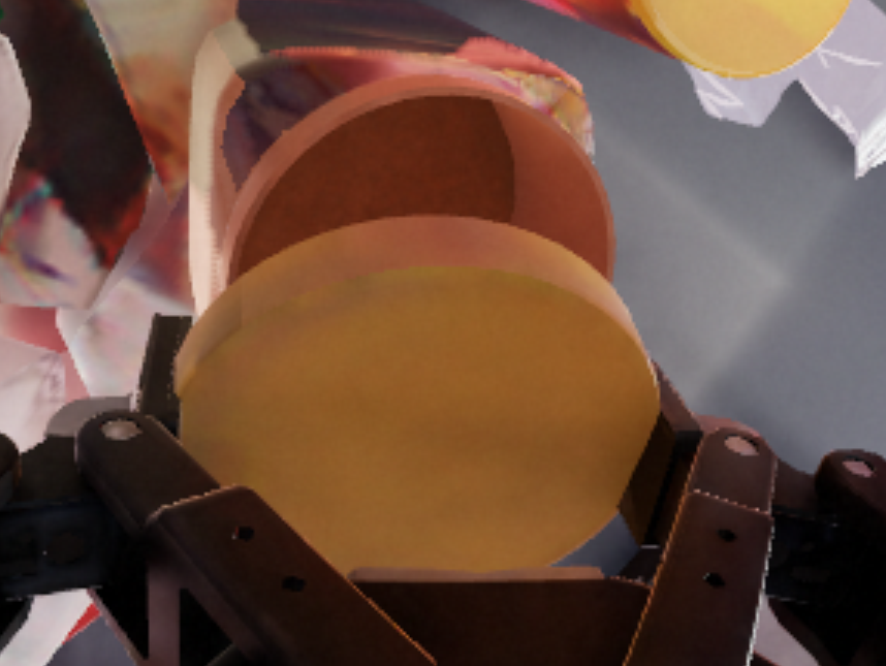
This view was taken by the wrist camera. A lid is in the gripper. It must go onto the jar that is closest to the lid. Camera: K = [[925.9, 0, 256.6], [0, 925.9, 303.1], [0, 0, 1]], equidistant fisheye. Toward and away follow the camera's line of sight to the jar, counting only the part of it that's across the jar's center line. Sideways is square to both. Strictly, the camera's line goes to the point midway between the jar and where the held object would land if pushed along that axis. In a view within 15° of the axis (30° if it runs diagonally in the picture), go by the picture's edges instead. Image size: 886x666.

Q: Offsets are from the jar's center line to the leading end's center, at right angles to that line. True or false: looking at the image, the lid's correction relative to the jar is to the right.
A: True

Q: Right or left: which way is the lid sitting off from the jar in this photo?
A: left

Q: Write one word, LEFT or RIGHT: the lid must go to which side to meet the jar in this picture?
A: RIGHT

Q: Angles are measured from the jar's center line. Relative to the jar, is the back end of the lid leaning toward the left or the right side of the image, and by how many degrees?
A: Toward the left side, 14 degrees

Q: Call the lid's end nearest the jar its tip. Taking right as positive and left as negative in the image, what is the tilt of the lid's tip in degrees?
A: 14°

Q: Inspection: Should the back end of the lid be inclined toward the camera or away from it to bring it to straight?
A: The back end should be inclined 6° toward the camera.

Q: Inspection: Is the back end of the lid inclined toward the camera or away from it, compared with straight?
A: The back end is inclined 6° away from the camera.

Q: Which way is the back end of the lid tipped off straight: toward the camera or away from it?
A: The back end is tipped away from the camera.

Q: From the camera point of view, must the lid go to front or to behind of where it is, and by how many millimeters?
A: To front, 6.0 mm
